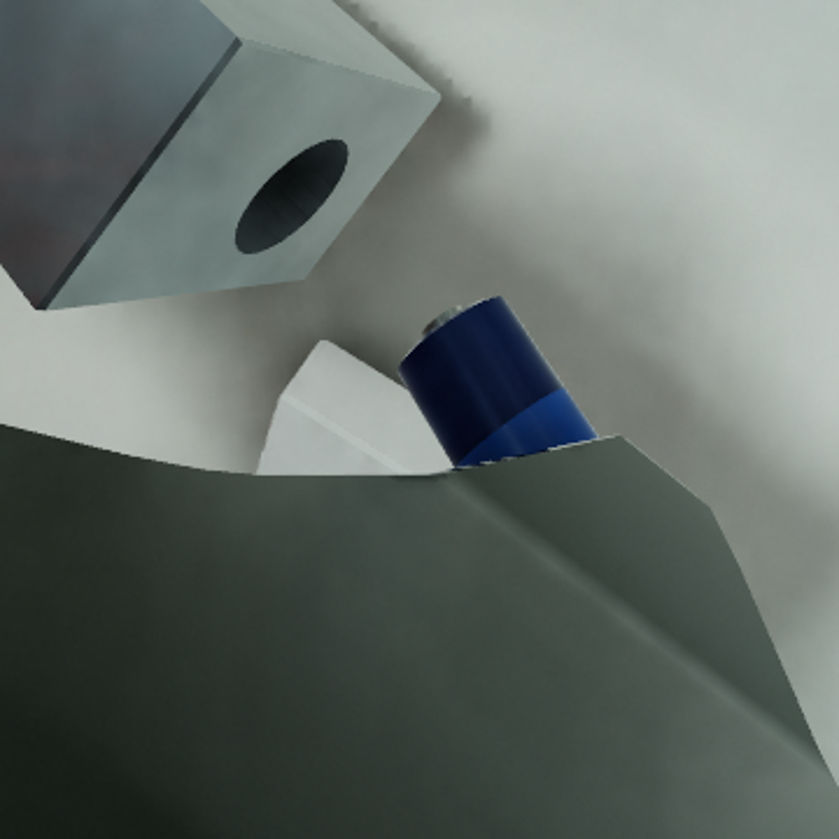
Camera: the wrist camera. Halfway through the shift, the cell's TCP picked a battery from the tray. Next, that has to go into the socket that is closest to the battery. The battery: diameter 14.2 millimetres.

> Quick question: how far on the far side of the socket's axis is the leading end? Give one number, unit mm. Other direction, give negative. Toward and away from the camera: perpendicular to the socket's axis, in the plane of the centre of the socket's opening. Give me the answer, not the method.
0.0
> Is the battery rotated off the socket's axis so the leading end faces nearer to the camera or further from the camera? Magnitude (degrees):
0°
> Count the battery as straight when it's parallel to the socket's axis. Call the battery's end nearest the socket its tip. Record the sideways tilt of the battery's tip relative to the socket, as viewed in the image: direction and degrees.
Right, 12°
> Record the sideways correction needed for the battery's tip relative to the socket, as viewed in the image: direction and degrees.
Left, 12°
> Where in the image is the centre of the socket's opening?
(293, 196)
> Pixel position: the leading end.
(441, 320)
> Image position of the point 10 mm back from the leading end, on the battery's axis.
(493, 400)
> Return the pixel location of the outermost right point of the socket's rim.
(346, 143)
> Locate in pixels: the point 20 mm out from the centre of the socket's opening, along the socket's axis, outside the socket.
(409, 314)
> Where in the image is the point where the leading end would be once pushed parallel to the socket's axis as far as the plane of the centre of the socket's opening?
(306, 184)
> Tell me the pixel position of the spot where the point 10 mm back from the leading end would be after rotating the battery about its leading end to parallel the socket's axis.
(508, 386)
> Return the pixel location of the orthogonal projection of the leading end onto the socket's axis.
(428, 334)
